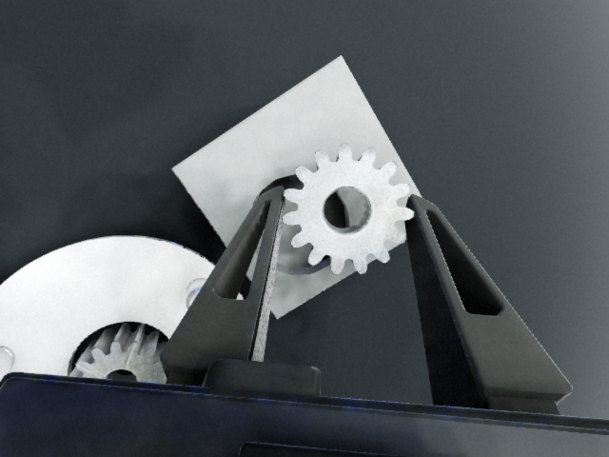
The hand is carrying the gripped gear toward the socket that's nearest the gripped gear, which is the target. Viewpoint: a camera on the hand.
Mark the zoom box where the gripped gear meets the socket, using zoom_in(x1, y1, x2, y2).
zoom_in(260, 50, 540, 330)
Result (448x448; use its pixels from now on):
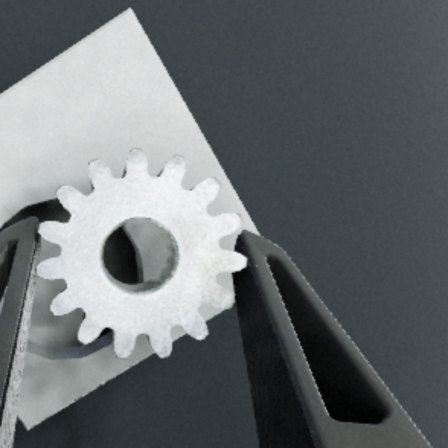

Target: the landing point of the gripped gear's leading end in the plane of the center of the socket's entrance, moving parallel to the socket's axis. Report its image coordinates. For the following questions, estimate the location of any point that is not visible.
[124, 247]

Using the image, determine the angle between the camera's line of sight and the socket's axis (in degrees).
9.7

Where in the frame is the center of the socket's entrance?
[62, 281]

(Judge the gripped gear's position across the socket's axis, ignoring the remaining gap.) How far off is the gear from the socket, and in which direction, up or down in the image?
9 mm up

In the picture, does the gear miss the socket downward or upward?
It misses upward in the picture.

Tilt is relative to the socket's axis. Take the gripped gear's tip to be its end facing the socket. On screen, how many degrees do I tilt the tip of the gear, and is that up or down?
6.1°, up

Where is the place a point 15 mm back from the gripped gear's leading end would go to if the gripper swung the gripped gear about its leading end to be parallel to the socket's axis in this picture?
[141, 262]

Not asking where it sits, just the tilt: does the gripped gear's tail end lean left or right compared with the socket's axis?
Left

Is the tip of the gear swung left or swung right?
It's swung right.

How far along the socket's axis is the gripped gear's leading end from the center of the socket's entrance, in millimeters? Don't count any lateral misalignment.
Can't tell exactly when looking along the axis: about 7 to 23 mm. A look from the side would help.

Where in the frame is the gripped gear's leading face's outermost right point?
[220, 254]

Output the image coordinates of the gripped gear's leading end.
[132, 254]
